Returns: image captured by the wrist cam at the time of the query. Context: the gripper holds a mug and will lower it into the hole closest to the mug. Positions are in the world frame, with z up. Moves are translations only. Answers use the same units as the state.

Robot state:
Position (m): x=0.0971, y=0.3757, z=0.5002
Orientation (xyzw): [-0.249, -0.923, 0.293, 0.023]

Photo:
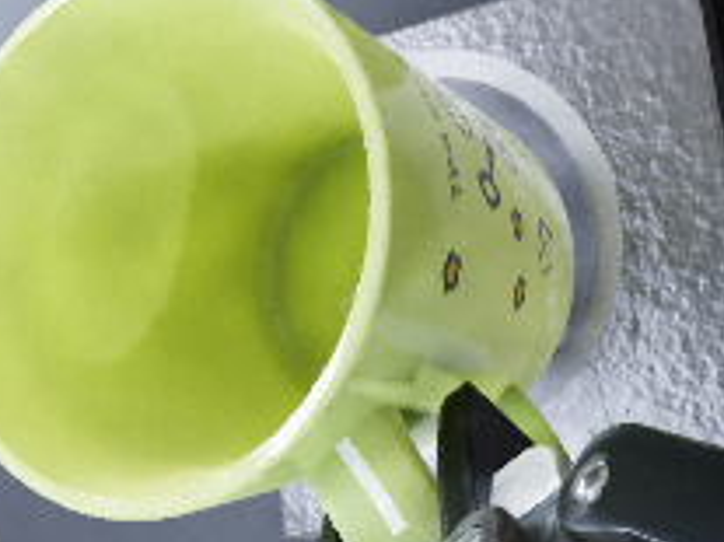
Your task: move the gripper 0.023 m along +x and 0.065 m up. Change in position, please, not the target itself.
x=0.0230, y=0.0000, z=0.0650
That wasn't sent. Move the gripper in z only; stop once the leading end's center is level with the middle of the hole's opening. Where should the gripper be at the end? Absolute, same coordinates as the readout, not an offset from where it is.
x=0.0971, y=0.3757, z=0.4926
